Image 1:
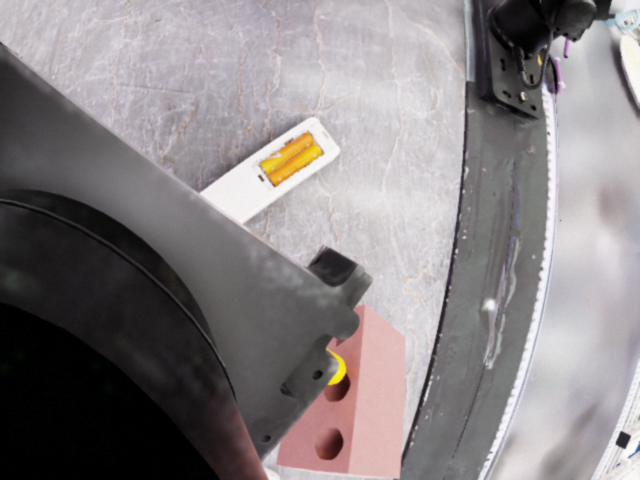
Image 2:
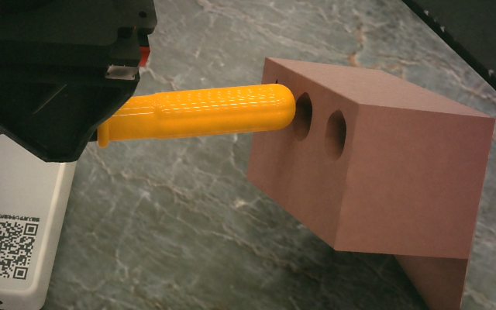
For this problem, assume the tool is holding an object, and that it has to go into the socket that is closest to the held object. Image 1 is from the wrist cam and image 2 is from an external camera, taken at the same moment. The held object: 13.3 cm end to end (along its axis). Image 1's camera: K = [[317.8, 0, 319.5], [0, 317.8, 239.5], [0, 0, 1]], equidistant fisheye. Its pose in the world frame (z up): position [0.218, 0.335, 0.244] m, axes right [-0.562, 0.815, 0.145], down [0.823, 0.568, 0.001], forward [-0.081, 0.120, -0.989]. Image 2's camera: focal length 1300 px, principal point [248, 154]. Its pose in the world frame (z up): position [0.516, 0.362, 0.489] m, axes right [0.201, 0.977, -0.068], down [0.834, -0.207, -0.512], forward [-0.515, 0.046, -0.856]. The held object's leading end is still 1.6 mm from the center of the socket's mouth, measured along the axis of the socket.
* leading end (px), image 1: [340, 375]
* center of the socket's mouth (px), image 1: [336, 386]
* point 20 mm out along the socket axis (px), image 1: [311, 374]
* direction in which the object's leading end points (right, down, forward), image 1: [0.76, 0.59, 0.29]
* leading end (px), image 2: [294, 105]
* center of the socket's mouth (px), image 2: [302, 117]
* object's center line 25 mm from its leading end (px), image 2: [227, 110]
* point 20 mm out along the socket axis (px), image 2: [251, 111]
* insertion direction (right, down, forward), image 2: [0.94, 0.08, 0.34]
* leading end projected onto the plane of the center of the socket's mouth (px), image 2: [298, 105]
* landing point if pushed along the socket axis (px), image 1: [342, 375]
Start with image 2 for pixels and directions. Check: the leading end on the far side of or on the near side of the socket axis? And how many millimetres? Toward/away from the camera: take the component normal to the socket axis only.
5.2 mm to the far side
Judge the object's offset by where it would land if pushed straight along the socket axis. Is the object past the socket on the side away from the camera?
Yes
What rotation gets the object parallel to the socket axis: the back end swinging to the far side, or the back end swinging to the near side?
near side
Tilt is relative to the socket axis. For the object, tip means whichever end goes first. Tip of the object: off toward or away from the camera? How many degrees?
Toward, 9°
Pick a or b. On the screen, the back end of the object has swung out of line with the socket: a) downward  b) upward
a
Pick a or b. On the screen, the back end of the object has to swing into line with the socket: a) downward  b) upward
b
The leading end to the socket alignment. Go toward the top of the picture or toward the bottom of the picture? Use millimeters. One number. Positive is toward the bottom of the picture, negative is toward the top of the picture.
+4.0
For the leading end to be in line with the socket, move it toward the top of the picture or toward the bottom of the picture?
down
